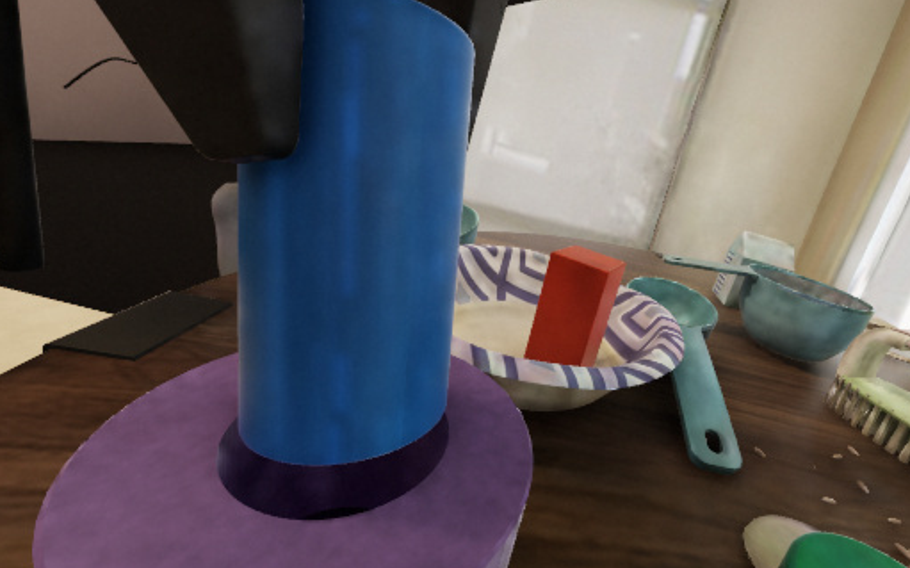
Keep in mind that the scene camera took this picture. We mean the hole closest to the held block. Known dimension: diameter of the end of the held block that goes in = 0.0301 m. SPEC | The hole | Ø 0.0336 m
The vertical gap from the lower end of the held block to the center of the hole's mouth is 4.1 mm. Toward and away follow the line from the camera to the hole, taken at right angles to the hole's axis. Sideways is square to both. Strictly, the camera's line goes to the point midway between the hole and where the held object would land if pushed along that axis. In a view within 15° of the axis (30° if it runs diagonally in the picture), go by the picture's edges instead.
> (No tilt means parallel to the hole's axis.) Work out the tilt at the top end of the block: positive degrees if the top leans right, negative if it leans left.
-4.6°
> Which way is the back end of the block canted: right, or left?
It's canted left.
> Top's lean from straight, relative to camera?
9.7° away from the camera.
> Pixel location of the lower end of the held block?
(353, 410)
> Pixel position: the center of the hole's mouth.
(347, 430)
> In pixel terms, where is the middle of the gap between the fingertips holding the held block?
(368, 177)
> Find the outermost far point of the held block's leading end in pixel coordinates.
(359, 372)
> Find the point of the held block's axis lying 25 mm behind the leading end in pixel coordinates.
(358, 263)
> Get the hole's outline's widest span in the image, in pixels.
236
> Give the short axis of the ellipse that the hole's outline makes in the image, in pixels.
142
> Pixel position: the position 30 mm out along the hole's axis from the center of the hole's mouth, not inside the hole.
(368, 265)
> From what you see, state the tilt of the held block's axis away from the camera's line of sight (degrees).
61.2
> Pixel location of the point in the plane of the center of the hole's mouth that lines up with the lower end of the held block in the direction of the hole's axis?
(350, 430)
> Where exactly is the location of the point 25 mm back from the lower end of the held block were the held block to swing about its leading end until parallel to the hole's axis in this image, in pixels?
(371, 271)
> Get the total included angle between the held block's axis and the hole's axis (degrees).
10.7
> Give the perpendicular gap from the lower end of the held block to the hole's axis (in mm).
0.5
